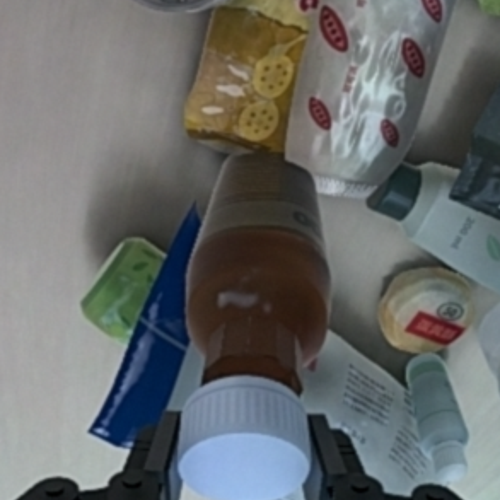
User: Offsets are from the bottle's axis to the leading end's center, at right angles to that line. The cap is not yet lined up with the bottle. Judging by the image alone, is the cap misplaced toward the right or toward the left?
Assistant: Toward the left

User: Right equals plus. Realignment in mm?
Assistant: 1.4 mm

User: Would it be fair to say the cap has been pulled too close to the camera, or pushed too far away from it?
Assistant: pushed

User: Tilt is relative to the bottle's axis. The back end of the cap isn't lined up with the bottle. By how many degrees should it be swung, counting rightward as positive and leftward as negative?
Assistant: -4.3°

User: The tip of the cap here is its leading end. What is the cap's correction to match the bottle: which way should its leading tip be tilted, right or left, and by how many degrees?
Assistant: Right, 4.3 degrees
